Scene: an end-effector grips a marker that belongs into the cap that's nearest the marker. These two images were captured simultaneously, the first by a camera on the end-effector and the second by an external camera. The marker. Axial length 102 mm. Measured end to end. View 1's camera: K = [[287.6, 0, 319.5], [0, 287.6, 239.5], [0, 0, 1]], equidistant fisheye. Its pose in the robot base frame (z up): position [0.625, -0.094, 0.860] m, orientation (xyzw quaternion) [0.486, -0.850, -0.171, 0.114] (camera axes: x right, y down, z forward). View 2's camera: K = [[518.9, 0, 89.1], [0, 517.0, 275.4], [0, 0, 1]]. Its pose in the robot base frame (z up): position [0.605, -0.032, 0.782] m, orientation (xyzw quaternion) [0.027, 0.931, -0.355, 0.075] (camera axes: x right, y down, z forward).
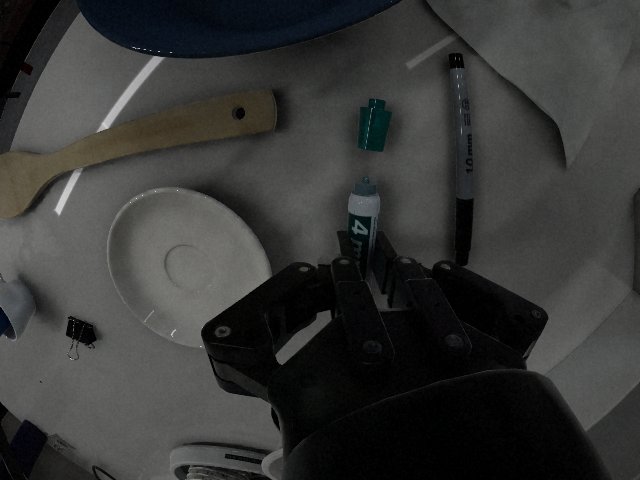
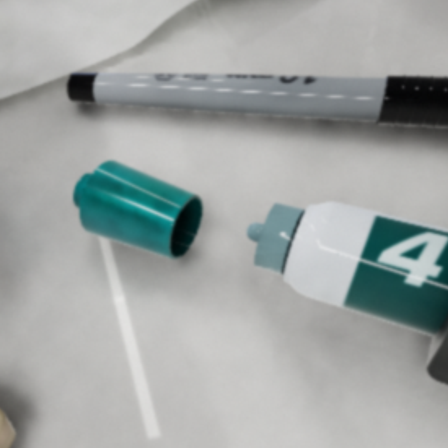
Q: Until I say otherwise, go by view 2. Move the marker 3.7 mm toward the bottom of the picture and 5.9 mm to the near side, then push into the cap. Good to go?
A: Not yet. That move goes the wrong way. Swing the marker's tail end 4 deg toward the bottom of the picture and 5 deg to the near side, pivoting on its leading end. Move the marker 3.7 mm toward the bottom of the picture and 5.9 mm to the far side. Then guide it straight in.
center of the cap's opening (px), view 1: (370, 149)
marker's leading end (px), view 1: (366, 176)
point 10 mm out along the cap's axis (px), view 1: (367, 167)
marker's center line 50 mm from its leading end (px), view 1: (359, 258)
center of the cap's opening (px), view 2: (186, 227)
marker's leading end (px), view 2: (246, 229)
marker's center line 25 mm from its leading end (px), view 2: (391, 269)
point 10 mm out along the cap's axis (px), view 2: (229, 243)
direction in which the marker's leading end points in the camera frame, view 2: [-0.85, -0.31, 0.43]
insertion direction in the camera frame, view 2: [-0.79, -0.37, 0.50]
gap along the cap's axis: 14.0 mm
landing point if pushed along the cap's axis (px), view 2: (182, 207)
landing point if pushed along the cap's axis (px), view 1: (370, 150)
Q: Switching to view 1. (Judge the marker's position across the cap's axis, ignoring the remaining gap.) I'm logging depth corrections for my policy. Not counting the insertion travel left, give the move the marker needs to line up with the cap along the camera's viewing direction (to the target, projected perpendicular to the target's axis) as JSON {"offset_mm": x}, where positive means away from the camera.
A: {"offset_mm": 7.0}
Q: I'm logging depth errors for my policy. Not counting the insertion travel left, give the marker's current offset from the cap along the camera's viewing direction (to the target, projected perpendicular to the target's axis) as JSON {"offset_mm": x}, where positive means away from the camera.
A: {"offset_mm": -7.0}
